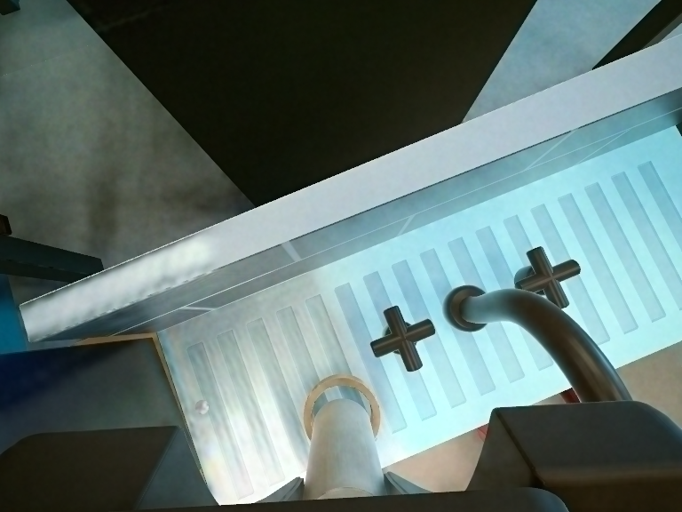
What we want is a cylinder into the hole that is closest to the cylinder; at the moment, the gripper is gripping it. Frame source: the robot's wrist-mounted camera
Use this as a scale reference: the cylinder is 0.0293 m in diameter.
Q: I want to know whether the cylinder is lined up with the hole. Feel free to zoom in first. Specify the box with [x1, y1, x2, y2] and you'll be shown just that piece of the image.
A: [250, 342, 420, 512]
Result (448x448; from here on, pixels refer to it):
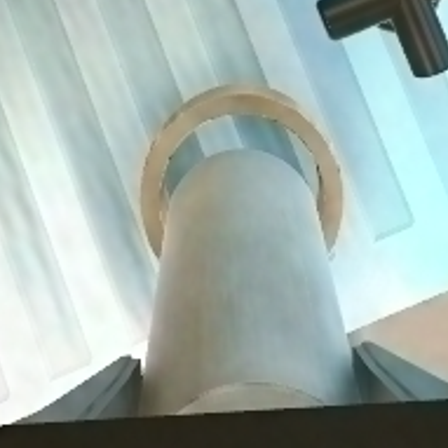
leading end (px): (242, 224)
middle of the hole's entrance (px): (241, 198)
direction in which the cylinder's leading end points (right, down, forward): [-0.01, 0.05, 1.00]

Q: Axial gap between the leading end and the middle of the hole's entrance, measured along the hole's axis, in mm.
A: Hard to tell when looking along the axis: roughly 0 to 19 mm. A side view would help.
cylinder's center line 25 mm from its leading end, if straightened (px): (242, 263)
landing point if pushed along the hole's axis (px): (242, 217)

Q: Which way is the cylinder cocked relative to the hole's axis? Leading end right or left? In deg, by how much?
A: 1° left

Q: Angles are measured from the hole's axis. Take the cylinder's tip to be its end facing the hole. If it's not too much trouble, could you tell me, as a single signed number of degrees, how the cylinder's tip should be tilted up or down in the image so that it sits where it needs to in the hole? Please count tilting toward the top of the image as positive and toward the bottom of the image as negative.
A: -6°

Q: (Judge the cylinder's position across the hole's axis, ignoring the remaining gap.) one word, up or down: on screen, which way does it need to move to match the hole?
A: up

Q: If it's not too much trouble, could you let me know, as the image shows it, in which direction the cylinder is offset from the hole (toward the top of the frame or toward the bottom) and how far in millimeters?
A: Toward the bottom of the frame, 3.6 mm
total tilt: 6°
